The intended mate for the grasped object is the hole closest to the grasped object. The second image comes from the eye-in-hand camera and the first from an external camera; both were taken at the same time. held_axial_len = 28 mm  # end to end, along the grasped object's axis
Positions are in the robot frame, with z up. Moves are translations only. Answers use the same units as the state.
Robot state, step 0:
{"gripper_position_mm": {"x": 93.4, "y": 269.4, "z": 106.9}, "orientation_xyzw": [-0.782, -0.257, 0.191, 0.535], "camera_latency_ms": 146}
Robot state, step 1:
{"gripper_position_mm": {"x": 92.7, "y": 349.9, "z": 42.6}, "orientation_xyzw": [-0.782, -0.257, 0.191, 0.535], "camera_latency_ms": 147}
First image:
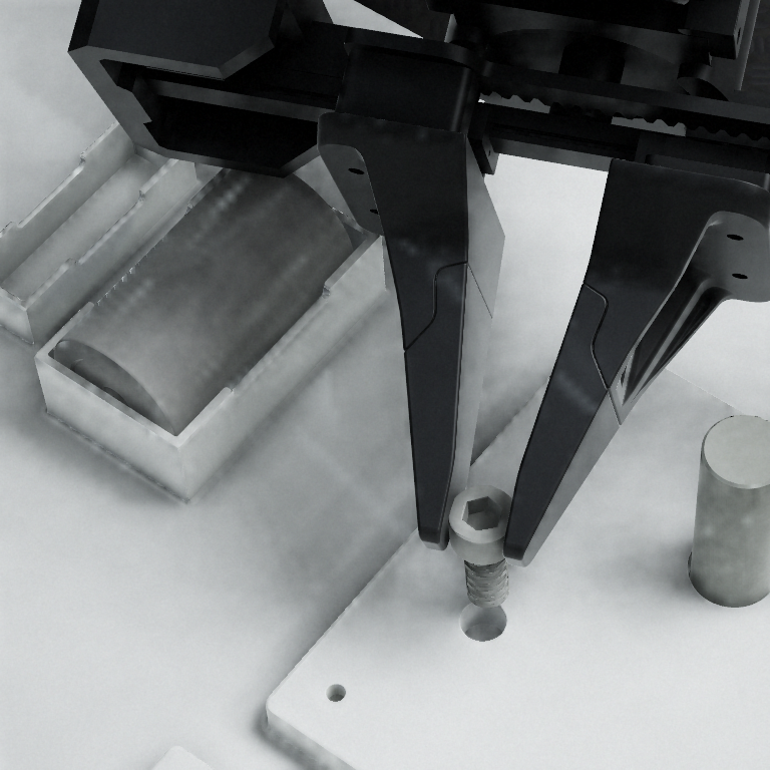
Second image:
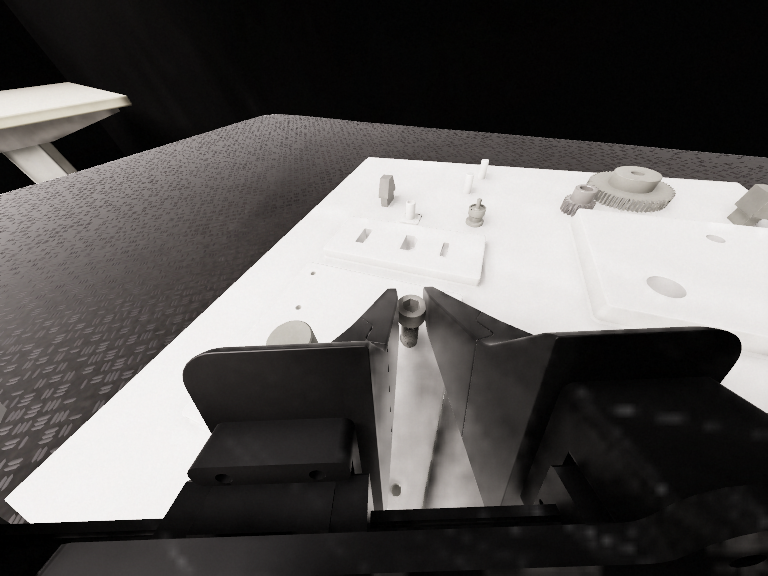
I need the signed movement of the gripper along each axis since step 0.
{"x": -0.7, "y": 80.5, "z": -64.3}
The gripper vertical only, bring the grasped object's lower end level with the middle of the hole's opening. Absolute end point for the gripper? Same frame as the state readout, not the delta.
{"x": 92.7, "y": 349.9, "z": 38.5}
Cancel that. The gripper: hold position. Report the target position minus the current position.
{"x": 0.0, "y": 0.0, "z": 0.0}
